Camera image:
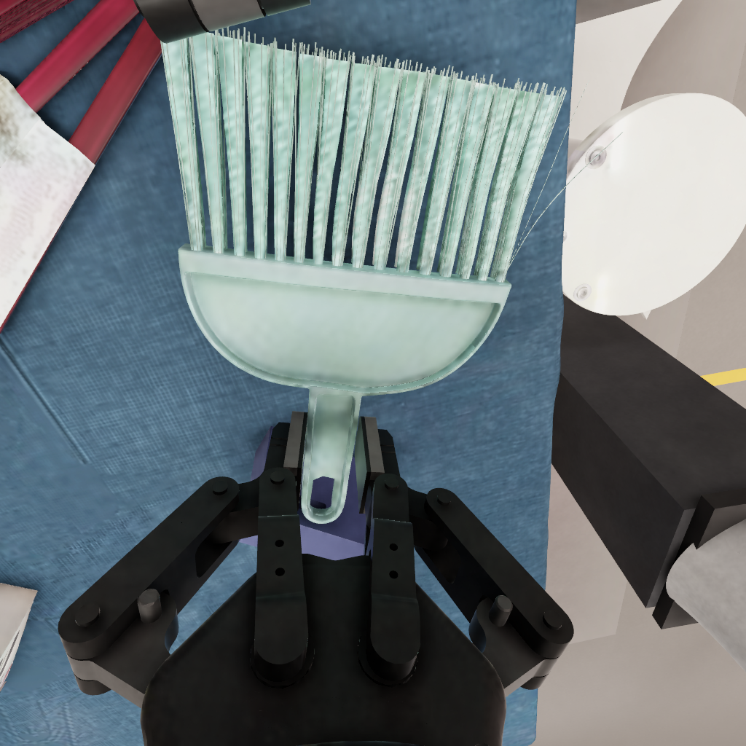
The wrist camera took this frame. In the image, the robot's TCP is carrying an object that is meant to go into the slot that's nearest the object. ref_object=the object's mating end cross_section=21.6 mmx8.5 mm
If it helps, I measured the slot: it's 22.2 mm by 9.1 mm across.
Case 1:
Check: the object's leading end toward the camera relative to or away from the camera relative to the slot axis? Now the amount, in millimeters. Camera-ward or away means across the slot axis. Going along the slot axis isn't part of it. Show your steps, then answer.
Leading end at (320, 518), slot at (307, 504)
Gap along the axis ≈ 2.0 mm
Pushed straight in, it lands at (318, 520)
Its miss has a component of 6.3 px toward the camera
Scale that way ≈ 1.36 px/mm
Offset = 6.3 / 1.36 = 4.6 mm
Final answer: toward, 4.6 mm
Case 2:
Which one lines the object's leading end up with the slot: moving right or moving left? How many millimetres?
left, 9.6 mm
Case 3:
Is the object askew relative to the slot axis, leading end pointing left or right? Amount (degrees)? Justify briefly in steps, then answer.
Leading end at (320, 518)
50 mm back along its center line: (328, 439)
If it were straight, that would be at (370, 450)
The difference has a component of 39.8 px left
At about 2.18 px/mm, that's 39.8 / 2.18 = 18.3 mm
Its rear end leans asin(18.3 / 50) = 21° that way, so its leading end points right
Final answer: right, 21°
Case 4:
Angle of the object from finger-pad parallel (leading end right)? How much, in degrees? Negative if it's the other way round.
1
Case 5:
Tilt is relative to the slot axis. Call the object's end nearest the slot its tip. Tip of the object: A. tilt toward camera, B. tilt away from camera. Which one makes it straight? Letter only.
A
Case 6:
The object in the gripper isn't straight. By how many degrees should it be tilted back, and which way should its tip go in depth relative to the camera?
9°, tip toward the camera
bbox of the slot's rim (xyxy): [287, 491, 326, 517]
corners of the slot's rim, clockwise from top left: (288, 491), (326, 504), (326, 517), (287, 504)
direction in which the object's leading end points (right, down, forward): [-0.13, 0.87, 0.48]
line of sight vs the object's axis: 43°
